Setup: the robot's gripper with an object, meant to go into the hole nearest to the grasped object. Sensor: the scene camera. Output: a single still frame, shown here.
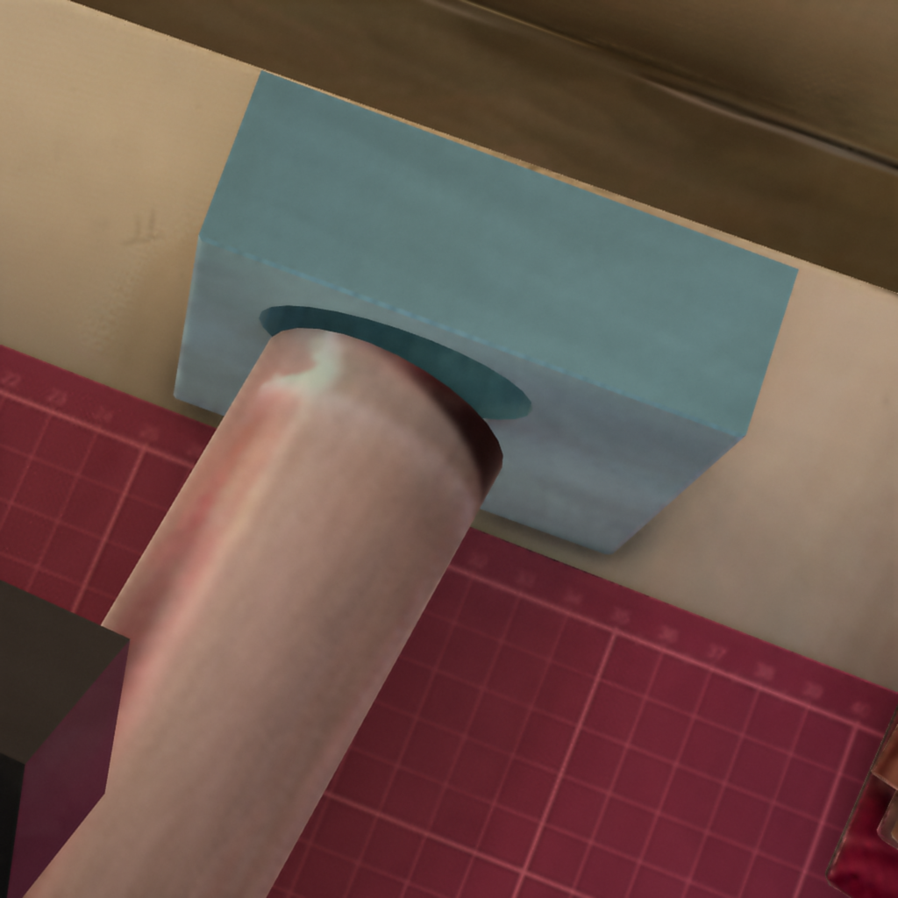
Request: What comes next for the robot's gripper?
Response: Swing the object's rear end 9° to the right and 12° away from the viewer, pivoting on its leading end. Then slide it straight in.
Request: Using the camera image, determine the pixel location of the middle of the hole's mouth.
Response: (395, 364)
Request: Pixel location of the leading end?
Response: (383, 407)
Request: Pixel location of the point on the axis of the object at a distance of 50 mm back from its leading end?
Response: (244, 653)
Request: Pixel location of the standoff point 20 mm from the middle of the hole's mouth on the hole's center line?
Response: (356, 473)
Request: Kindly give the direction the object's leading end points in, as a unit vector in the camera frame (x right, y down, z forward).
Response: [0.43, -0.79, 0.45]
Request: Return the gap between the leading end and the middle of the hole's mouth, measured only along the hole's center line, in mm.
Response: 7.8 mm
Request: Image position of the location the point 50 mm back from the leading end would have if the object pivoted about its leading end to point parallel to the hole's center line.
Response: (283, 688)
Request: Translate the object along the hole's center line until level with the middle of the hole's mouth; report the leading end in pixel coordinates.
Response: (399, 364)
